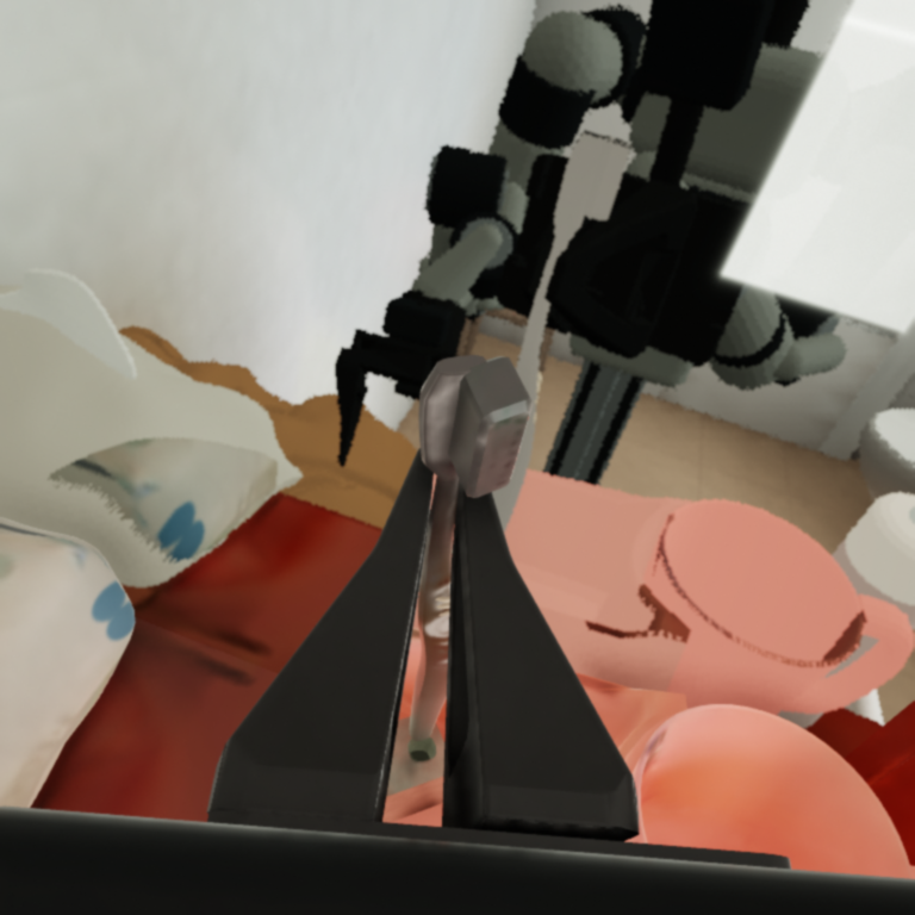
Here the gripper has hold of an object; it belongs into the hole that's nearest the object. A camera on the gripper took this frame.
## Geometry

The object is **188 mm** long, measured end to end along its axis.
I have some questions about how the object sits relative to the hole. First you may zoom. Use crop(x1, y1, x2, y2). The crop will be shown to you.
crop(360, 660, 480, 780)
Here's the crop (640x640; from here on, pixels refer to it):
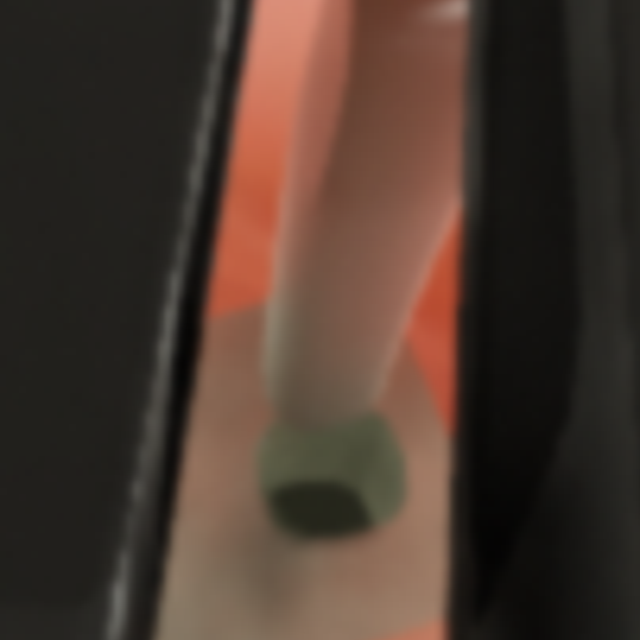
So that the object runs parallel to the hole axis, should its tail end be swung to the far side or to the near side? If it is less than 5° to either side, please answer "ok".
far side
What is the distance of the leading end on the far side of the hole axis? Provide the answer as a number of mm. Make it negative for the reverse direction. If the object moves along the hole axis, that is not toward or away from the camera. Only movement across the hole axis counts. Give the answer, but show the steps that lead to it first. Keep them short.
Leading end at [321, 376], hole at [331, 471]
Gap along the axis ≈ 6.9 mm
Pushed straight in, it lands at [305, 423]
Its miss has a component of 35.8 px to the far side
Scale that way ≈ 13.7 px/mm
Offset = 35.8 / 13.7 = 2.6 mm
So: 2.6
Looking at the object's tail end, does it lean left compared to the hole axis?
yes
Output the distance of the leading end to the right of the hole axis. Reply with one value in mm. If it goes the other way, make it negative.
-2.8
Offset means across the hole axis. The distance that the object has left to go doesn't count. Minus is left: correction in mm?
2.8 mm
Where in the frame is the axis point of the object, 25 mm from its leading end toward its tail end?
[342, 260]
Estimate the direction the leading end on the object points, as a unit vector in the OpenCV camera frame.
[-0.09, 0.60, 0.79]
